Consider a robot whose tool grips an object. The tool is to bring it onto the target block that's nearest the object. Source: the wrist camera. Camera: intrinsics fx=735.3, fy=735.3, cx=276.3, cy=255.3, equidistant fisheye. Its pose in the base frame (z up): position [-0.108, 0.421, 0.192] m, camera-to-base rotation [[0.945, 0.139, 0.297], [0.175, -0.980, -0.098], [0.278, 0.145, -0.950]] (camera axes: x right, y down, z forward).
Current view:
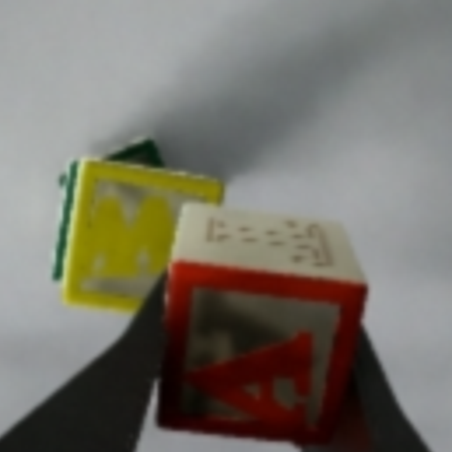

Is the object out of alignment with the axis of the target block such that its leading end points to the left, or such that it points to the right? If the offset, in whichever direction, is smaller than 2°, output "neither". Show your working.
Leading end at [253, 284]
30 mm back along its center line: [258, 360]
If it were straight, that would be at [302, 320]
The difference has a component of 41.3 px to the left
At about 6.27 px/mm, that's 41.3 / 6.27 = 6.6 mm
Its tail end leans asin(6.6 / 30) = 13° that way, so its leading end points to the right
So: right

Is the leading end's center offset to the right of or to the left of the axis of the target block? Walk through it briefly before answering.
Leading end at [253, 284], target block at [144, 242]
Gap along the axis ≈ 13.6 mm
Pushed straight on, it lands at [237, 272]
Its miss has a component of 93.0 px to the right
Scale that way ≈ 4.8 px/mm
Offset = 93.0 / 4.8 = 19.4 mm
So: right

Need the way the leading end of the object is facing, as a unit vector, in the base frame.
[0.18, 0.25, -0.95]

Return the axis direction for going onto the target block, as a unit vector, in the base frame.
[0.00, 0.00, -1.00]

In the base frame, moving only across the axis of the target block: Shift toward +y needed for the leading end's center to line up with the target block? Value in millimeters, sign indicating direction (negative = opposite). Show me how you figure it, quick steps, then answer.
Move to the right ≈ -19.4 mm, along [0.98, 0.18, 0.00]
Move toward the bottom of the picture ≈ -7.0 mm, along [0.18, -0.98, 0.00]
y: -19.4 × 0.18 + -7.0 × -0.98 = 3.4 mm
So: 3.4

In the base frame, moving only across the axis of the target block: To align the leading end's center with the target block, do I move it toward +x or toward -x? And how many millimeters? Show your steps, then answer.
Move to the right ≈ -19.4 mm, along [0.98, 0.18, 0.00]
Move toward the bottom of the picture ≈ -7.0 mm, along [0.18, -0.98, 0.00]
x: -19.4 × 0.98 + -7.0 × 0.18 = -20.3 mm
So: -x, 20.3 mm

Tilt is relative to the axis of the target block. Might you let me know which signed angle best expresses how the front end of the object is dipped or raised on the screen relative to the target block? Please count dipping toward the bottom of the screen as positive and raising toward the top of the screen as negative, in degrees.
-12°

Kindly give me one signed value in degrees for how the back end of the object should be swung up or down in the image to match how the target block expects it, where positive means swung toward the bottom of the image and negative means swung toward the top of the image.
-12°

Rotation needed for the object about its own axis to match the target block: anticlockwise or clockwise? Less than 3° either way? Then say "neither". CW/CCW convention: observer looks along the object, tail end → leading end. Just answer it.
clockwise

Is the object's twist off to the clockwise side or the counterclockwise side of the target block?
counterclockwise

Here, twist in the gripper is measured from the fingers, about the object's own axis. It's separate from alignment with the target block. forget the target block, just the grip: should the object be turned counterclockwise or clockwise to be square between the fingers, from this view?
clockwise

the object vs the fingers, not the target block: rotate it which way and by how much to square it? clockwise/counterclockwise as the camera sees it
clockwise, 9°

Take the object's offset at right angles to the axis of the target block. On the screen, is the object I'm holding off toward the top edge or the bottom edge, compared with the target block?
bottom

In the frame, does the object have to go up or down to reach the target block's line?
It has to go up in the frame.

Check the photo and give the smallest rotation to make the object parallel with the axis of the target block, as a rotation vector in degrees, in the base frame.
[-14, 10, 0]
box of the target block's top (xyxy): [60, 157, 227, 323]
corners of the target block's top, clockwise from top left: [82, 157], [227, 181], [203, 323], [60, 305]
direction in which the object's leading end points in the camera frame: [-0.05, -0.36, 0.93]
